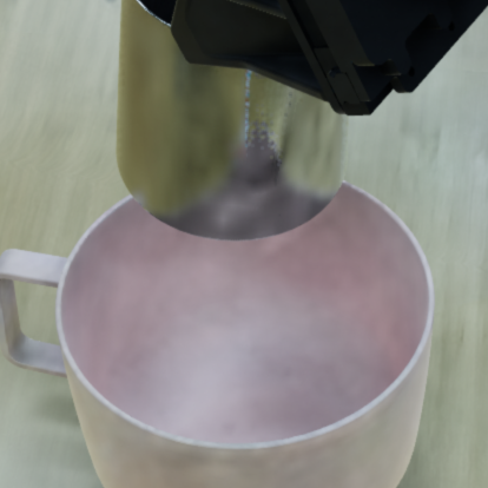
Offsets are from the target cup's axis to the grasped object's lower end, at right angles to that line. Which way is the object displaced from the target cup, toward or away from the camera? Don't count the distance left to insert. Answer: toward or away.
away
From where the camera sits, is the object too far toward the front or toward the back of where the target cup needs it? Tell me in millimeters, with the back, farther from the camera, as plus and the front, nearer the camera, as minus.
+35 mm
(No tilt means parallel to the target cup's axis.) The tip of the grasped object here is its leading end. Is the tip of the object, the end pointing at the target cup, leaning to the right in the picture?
No
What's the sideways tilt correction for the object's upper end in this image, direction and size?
Left, 3.4°
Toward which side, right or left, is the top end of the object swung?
right
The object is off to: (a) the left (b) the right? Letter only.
a
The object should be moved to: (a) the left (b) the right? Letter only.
b
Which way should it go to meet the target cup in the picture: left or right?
Right
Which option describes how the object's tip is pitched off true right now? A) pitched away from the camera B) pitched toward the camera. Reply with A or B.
A
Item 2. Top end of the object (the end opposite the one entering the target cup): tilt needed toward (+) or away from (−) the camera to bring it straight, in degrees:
-3.1°
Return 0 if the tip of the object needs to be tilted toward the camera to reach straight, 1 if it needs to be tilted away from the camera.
0
